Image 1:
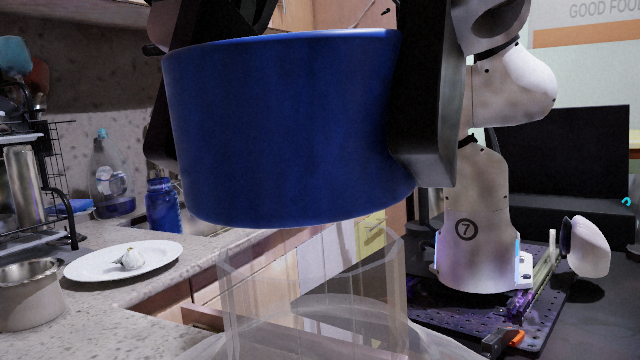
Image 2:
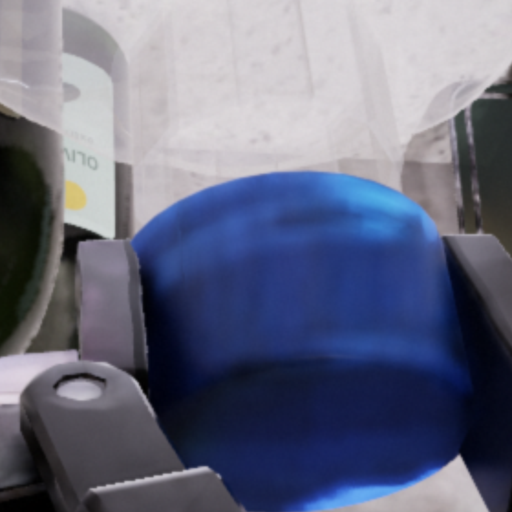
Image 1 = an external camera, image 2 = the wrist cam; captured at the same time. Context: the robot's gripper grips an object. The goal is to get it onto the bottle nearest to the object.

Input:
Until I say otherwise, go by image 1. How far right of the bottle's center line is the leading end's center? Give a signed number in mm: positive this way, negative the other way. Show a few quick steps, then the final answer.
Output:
Leading end at [302, 191], bottle at [309, 244]
Gap along the axis ≈ 11.1 mm
Pushed straight on, it lands at [307, 248]
Its miss has a component of 2.4 px left
Scale that way ≈ 5.16 px/mm
Offset = 2.4 / 5.16 = 0.5 mm
Answer: -0.5
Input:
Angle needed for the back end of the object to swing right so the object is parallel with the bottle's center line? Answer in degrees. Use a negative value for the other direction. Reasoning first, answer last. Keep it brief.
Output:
Leading end at [302, 191]
20 mm back along its center line: [291, 82]
If it were straight, that would be at [292, 82]
The difference has a component of 1.8 px left
At about 5.66 px/mm, that's 1.8 / 5.66 = 0.3 mm
Its back end leans asin(0.3 / 20) = 1° that way, so its leading end points right
Answer: 1
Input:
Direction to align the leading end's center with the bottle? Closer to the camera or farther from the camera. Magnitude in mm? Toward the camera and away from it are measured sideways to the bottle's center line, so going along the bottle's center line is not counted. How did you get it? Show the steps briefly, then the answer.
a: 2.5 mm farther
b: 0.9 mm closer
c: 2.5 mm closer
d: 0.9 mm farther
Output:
Image 1: leading end at [302, 191], bottle at [309, 244]
Image 2: leading end at [277, 265], bottle at [266, 189]
Let g be the gap along the axis, d the offset away from image 1's camera, and s the offset to the right in image 1
s ≈ -0.5 mm
In image 1 it looks 9.8 mm out along the axis: 0.95 g + 0.32 d = 9.8
In image 2 it looks 10.1 mm out along the axis: 0.76 g - 0.62 d - 0.19 s = 10.1
Solving: g = 11.1 mm, d = -2.5 mm
Answer: a
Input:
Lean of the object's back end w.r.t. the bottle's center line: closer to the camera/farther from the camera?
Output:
Closer
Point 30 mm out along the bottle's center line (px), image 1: [296, 88]
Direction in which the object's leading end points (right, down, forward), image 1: [0.09, 0.97, 0.23]
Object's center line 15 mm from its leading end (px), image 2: [289, 365]
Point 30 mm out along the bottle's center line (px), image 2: [288, 377]
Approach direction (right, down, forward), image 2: [-0.02, -0.81, 0.59]
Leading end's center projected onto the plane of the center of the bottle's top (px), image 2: [269, 200]
